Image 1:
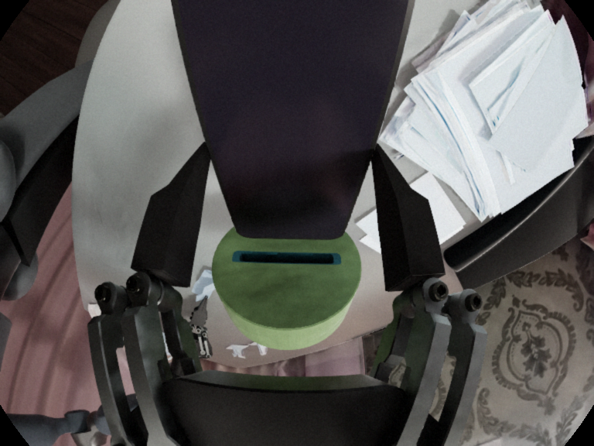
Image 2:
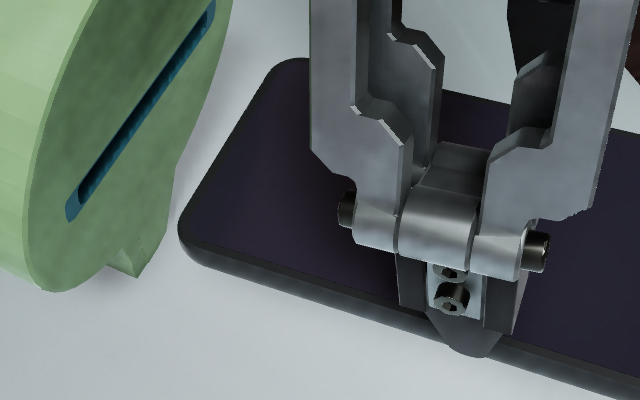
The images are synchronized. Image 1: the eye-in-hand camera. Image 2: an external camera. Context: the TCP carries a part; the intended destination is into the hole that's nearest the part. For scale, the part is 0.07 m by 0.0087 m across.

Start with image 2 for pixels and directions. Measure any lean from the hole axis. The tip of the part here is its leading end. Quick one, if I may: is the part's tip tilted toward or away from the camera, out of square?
Away

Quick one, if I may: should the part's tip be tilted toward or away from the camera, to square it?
Toward

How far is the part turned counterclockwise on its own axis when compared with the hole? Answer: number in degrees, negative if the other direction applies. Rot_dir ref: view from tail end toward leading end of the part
0

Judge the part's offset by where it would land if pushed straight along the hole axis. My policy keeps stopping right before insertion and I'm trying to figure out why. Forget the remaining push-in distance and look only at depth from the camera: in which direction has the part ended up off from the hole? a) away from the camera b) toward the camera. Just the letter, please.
b

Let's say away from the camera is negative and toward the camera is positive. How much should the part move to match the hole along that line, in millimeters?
-1.6 mm

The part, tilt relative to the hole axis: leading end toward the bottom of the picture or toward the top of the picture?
down

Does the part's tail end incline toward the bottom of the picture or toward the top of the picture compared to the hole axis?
up
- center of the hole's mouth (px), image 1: [286, 257]
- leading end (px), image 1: [290, 234]
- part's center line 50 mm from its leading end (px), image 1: [290, 184]
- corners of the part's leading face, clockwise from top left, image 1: [245, 228], [335, 230], [336, 240], [243, 238]
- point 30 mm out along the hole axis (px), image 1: [285, 229]
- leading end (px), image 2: [228, 145]
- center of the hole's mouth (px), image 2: [148, 101]
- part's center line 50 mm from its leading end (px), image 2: [408, 194]
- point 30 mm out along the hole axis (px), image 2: [249, 144]
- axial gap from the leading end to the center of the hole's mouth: 25.2 mm
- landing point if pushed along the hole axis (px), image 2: [143, 108]
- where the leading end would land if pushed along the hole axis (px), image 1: [290, 258]
